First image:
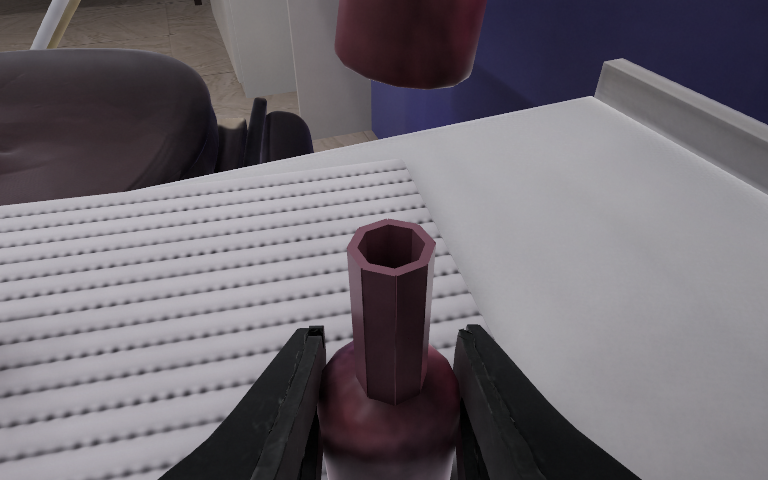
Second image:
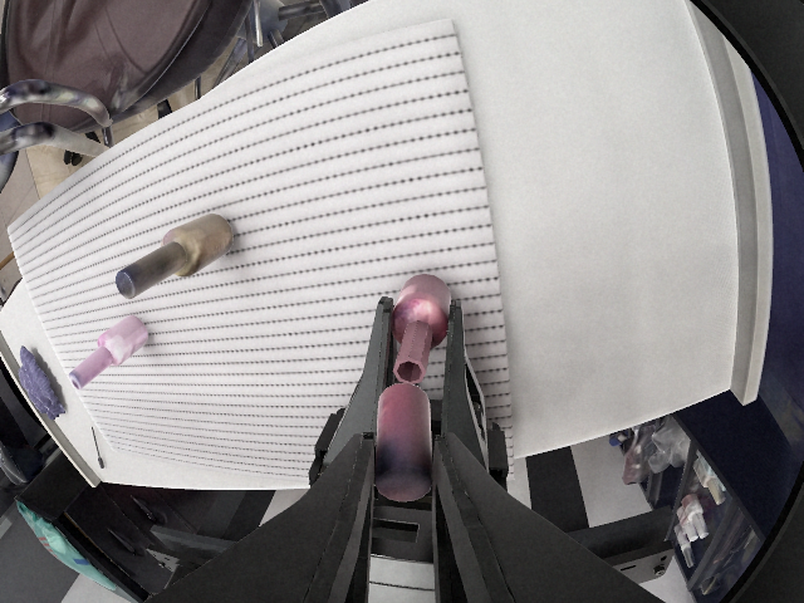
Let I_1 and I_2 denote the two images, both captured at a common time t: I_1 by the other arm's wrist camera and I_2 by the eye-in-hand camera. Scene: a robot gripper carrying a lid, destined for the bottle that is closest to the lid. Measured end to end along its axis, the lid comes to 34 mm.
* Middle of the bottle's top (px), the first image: (391, 245)
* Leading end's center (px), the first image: (402, 64)
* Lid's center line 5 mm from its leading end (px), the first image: (409, 20)
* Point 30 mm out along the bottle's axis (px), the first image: (394, 19)
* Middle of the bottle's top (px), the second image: (409, 371)
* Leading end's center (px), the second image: (403, 402)
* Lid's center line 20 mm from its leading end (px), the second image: (403, 447)
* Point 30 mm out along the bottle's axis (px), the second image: (396, 427)
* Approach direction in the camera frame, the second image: [0.14, -0.42, 0.90]
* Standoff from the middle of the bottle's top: 24 mm
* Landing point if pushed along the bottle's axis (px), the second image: (412, 361)
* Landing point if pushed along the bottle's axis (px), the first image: (398, 224)

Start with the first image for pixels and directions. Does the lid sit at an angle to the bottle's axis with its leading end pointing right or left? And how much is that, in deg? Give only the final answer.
8° left

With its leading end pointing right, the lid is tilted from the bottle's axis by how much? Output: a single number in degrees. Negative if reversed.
-8

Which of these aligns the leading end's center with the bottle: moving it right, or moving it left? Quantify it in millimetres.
1 mm left

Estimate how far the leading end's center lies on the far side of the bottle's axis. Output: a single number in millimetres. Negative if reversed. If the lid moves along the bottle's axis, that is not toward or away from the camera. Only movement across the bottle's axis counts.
5

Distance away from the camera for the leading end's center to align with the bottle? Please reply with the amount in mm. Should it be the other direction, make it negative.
-5

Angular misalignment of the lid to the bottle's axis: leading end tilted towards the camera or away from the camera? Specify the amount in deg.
2° towards
